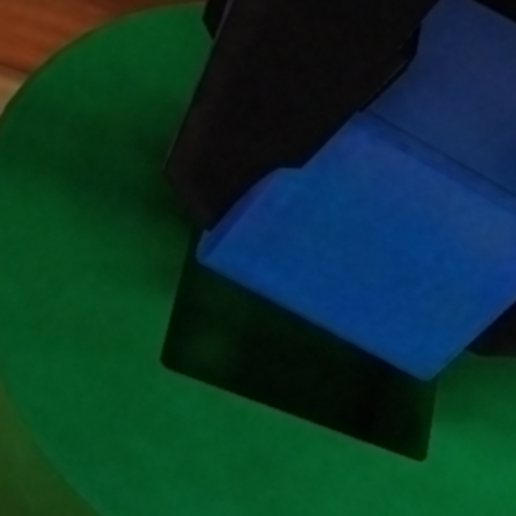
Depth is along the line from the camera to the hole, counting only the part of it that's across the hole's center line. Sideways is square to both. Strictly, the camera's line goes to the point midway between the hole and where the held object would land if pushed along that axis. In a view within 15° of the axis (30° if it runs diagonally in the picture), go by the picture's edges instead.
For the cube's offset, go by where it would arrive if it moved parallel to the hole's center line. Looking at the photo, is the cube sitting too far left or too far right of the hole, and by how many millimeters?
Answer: Too far left, 3 mm

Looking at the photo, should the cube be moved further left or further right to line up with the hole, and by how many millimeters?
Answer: Further right, 3 mm

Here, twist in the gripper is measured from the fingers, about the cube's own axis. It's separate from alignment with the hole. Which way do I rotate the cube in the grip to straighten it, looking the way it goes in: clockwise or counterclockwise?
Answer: counterclockwise

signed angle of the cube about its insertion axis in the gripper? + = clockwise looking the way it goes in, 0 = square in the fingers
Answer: +6°

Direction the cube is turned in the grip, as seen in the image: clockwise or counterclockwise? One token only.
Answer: clockwise

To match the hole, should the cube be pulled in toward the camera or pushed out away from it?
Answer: Pulled in

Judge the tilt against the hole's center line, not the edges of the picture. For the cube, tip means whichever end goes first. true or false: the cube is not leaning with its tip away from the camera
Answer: true

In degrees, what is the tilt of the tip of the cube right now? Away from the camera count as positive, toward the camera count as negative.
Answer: -6°

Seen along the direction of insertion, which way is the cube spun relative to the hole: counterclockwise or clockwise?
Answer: It's spun clockwise.
